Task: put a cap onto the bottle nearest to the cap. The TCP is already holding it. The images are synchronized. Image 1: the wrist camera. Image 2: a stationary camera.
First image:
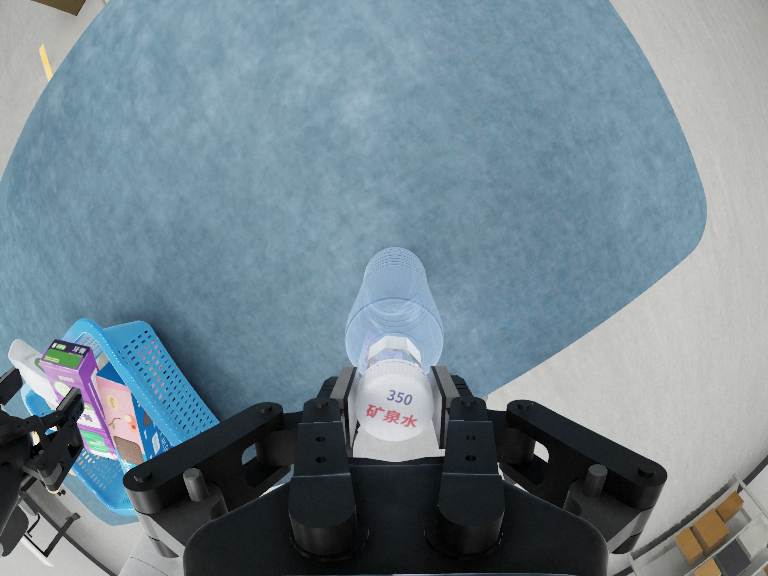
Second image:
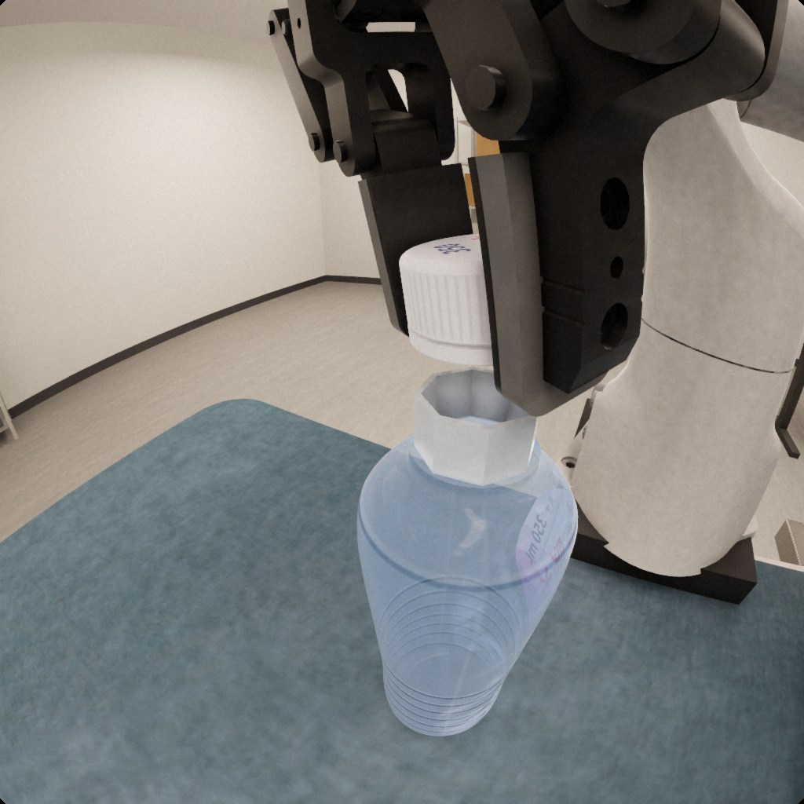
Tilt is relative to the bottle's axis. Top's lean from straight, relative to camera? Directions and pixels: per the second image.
4° toward the camera.
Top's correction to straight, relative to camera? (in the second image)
4° away from the camera.
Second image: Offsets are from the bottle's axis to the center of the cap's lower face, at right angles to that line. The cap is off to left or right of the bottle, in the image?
Right
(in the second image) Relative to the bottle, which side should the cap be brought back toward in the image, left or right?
Left
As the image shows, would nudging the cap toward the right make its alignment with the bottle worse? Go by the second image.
Yes
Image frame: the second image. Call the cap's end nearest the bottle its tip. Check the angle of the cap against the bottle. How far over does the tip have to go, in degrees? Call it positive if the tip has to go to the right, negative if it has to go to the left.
-7°
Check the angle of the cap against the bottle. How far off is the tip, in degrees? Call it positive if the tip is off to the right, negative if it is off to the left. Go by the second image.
+7°
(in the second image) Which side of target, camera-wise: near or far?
Far.
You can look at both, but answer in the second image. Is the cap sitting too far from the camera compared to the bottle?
Yes
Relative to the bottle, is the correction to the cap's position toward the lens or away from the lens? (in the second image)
Toward the lens
